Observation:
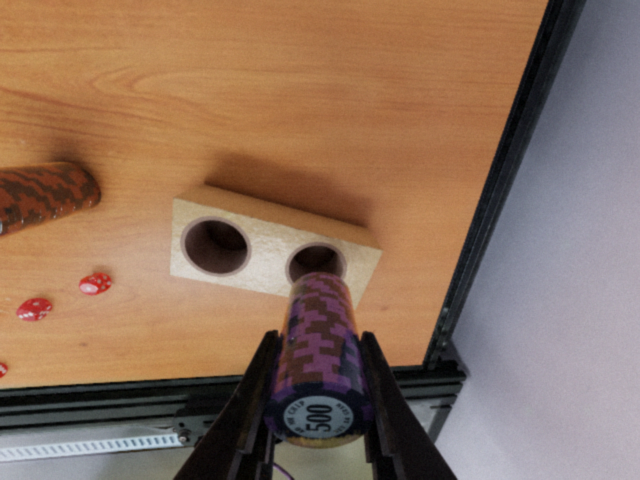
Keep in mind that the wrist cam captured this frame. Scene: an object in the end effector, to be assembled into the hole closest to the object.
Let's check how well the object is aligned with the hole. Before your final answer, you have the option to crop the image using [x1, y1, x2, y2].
[190, 180, 470, 460]
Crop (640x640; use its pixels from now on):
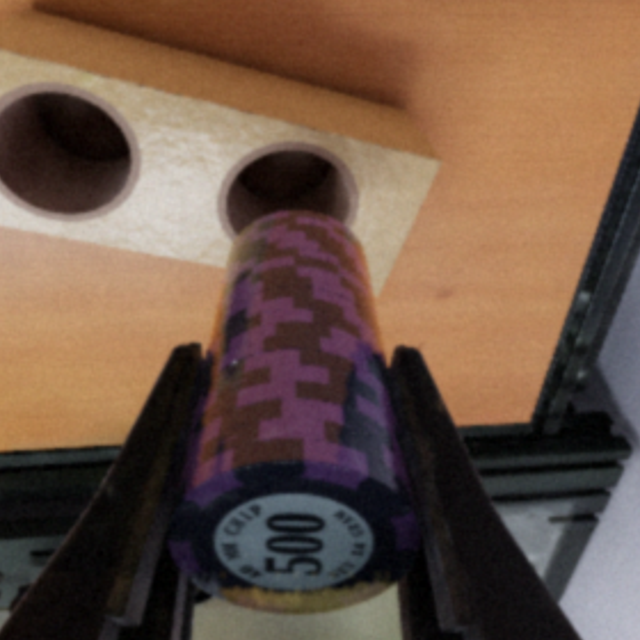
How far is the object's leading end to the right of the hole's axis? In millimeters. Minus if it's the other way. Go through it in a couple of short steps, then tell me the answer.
Leading end at [297, 270], hole at [288, 206]
Gap along the axis ≈ 36.9 mm
Pushed straight in, it lands at [287, 201]
Its miss has a component of 0.5 px to the left
Scale that way ≈ 2.85 px/mm
Offset = 0.5 / 2.85 = 0.2 mm
So: -0.2
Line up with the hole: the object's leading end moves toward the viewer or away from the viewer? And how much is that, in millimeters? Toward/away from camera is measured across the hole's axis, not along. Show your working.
Leading end at [297, 270], hole at [288, 206]
Gap along the axis ≈ 36.9 mm
Pushed straight in, it lands at [287, 201]
Its miss has a component of 4.5 px toward the viewer
Scale that way ≈ 2.43 px/mm
Offset = 4.5 / 2.43 = 1.9 mm
So: Away, 1.9 mm
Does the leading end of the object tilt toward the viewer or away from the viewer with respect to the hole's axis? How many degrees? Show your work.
Leading end at [297, 270]
50 mm back along its center line: [295, 434]
If it were straight, that would be at [319, 438]
The difference has a component of 6.7 px toward the viewer
At about 3.4 px/mm, that's 6.7 / 3.4 = 2.0 mm
Its tail end leans asin(2.0 / 50) = 2° that way, so its leading end points away from the viewer
So: Away, 2 degrees
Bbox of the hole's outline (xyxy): [226, 150, 350, 256]
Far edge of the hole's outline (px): [295, 255]
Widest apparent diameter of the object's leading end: 140 px
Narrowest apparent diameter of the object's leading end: 115 px
